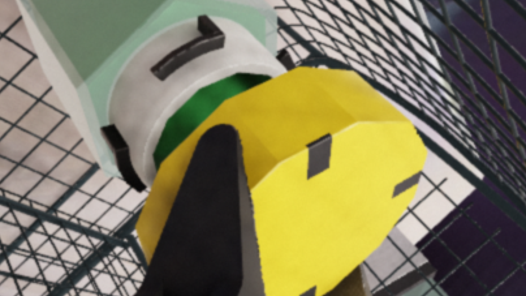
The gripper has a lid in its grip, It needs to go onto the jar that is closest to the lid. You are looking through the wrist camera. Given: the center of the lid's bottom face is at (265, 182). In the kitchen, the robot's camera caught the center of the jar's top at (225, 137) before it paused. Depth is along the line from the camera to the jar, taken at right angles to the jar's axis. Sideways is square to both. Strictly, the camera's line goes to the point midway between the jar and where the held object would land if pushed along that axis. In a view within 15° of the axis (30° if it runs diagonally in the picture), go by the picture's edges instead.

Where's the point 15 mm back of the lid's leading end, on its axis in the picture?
(304, 229)
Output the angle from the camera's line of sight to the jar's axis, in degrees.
53°
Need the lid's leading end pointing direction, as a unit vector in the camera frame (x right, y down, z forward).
[-0.55, -0.64, 0.54]
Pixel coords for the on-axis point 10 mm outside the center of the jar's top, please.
(245, 163)
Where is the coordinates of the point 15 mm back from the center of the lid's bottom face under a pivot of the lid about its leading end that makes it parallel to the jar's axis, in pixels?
(303, 230)
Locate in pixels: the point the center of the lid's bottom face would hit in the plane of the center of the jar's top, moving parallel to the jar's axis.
(219, 127)
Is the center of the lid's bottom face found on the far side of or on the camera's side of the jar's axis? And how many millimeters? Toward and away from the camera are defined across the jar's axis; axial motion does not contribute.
camera's side, 4.8 mm
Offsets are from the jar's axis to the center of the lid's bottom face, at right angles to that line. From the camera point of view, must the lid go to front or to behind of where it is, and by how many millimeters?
To behind, 4.8 mm
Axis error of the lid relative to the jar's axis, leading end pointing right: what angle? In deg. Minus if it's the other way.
0
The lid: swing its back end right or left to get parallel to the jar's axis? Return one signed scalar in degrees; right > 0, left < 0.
0
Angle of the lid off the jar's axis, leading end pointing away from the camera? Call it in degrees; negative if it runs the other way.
0
